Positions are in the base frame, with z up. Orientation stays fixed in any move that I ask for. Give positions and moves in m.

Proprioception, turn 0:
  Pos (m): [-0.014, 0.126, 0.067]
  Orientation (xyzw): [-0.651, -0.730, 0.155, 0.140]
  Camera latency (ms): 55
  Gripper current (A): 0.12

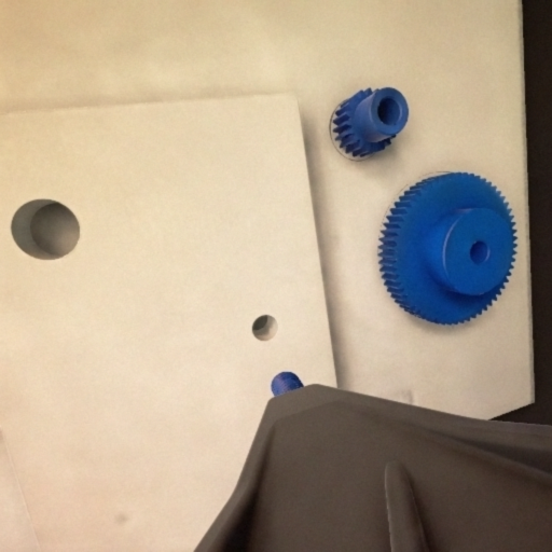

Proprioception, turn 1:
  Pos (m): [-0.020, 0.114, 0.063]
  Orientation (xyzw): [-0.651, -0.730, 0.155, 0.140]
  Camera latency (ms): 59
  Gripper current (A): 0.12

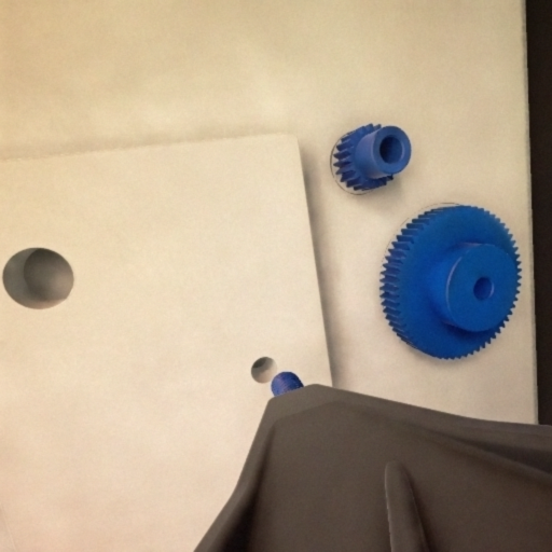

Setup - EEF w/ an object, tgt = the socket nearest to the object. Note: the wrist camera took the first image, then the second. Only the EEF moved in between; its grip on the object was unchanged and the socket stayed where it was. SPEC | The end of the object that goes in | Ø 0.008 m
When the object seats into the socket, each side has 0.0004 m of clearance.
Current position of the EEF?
[-0.020, 0.114, 0.063]
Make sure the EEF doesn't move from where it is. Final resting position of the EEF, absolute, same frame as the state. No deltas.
[-0.020, 0.114, 0.063]
